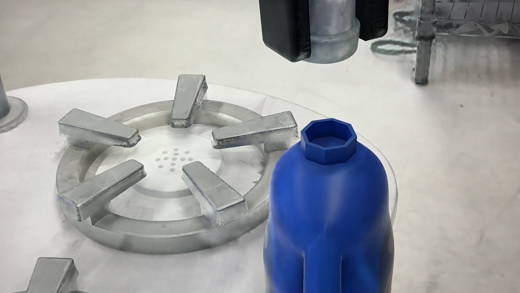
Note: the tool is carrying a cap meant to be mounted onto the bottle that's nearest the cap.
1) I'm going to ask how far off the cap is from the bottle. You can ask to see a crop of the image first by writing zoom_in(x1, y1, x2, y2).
zoom_in(220, 0, 450, 230)
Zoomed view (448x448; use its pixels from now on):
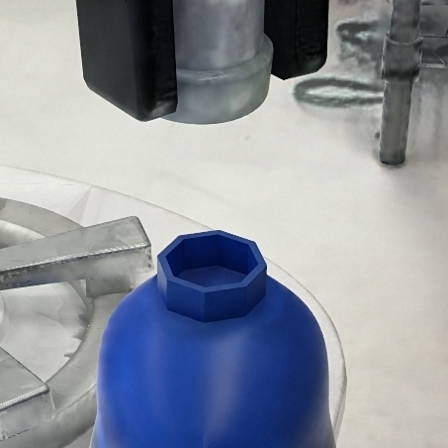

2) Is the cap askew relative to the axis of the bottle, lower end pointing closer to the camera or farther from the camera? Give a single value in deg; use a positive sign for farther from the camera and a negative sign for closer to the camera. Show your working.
If it were straight, the cap would be seen about 62° from end-on
It's seen about 57° from end-on
Its top leans 62 - 57 = 5° closer to the camera, so its lower end points farther from the camera
Answer: 5

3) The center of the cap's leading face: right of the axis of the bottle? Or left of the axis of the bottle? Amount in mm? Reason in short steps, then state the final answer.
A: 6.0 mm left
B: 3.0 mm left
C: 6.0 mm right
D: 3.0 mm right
Lower end at [195, 85], bottle at [211, 259]
Gap along the axis ≈ 32.1 mm
Pushed straight on, it lands at [195, 244]
Its miss has a component of 16.5 px left
Scale that way ≈ 5.57 px/mm
Offset = 16.5 / 5.57 = 3.0 mm
Answer: B

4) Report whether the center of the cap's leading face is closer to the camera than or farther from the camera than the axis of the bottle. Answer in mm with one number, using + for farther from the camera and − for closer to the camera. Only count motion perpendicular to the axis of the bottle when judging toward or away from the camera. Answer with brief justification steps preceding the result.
Lower end at [195, 85], bottle at [211, 259]
Gap along the axis ≈ 32.1 mm
Pushed straight on, it lands at [195, 244]
Its miss has a component of 15.3 px farther from the camera
Scale that way ≈ 3.11 px/mm
Offset = 15.3 / 3.11 = 4.9 mm
Answer: 4.9
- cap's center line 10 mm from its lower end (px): [199, 34]
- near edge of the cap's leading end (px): [194, 127]
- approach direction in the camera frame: [0.05, 0.82, 0.58]
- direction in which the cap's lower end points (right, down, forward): [-0.02, 0.76, 0.65]
